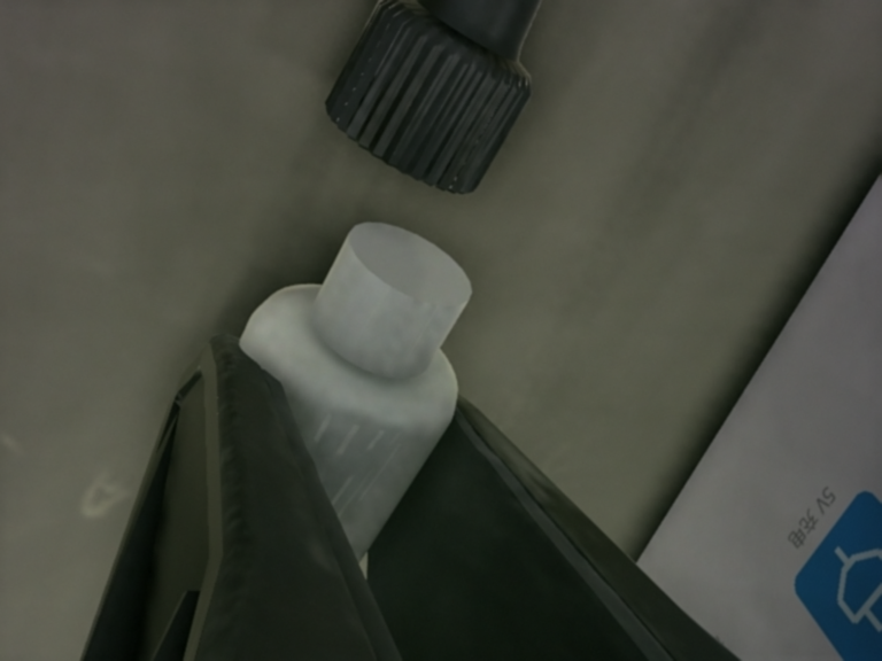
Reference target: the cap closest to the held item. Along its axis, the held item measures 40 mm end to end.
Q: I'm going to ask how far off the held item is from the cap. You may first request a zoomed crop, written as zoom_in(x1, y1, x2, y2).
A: zoom_in(110, 20, 640, 550)
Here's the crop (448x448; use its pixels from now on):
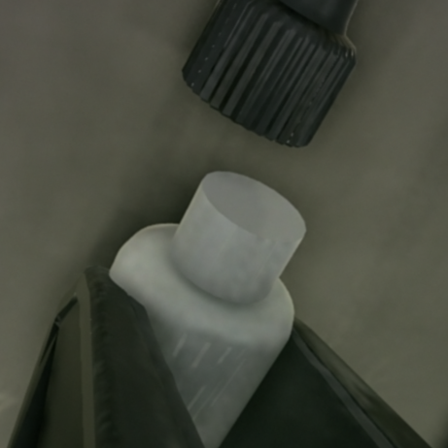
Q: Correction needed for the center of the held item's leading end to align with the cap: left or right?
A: left
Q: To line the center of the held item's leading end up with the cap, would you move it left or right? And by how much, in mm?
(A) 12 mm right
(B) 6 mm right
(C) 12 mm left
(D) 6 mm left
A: D
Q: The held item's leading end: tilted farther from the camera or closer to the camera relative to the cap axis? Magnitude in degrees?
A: closer, 6°
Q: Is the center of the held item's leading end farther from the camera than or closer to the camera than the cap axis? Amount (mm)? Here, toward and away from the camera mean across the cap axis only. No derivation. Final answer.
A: closer, 8 mm
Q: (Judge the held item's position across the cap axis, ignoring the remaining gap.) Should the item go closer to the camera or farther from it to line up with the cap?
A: Farther
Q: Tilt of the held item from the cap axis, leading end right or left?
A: left
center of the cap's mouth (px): (245, 109)
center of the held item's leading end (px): (254, 205)
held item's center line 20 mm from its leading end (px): (177, 343)
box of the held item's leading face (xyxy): [202, 171, 305, 241]
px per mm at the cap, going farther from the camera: 2.2
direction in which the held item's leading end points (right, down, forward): [0.46, -0.76, -0.47]
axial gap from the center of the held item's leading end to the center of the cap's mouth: 6 mm
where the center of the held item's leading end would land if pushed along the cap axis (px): (285, 155)
